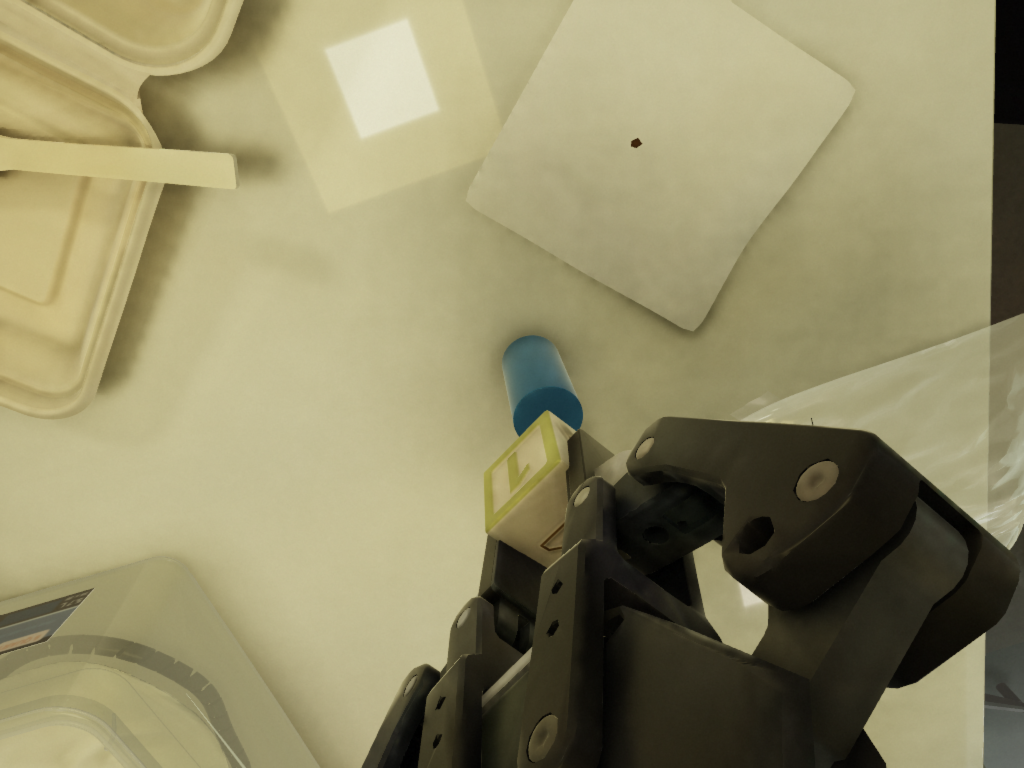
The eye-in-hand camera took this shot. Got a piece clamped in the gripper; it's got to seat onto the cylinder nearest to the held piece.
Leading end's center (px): (550, 467)
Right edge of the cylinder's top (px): (582, 408)
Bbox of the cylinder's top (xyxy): [513, 386, 583, 449]
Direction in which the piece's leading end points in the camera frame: [-0.07, -0.41, 0.91]
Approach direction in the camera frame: [-0.09, -0.42, 0.90]
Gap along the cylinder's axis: 59.8 mm
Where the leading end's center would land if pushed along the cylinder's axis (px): (528, 385)
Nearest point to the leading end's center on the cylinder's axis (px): (575, 506)
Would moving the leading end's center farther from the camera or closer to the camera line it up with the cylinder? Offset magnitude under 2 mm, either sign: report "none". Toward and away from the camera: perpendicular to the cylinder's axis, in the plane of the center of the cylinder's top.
Farther
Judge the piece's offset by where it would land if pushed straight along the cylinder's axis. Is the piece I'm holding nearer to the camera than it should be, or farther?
It's nearer than it should be.
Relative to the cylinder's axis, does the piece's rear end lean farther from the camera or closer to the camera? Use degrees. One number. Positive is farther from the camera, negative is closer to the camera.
-1
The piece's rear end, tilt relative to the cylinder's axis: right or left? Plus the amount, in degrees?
1 degree left
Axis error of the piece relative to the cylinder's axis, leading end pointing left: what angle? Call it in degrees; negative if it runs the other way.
-1
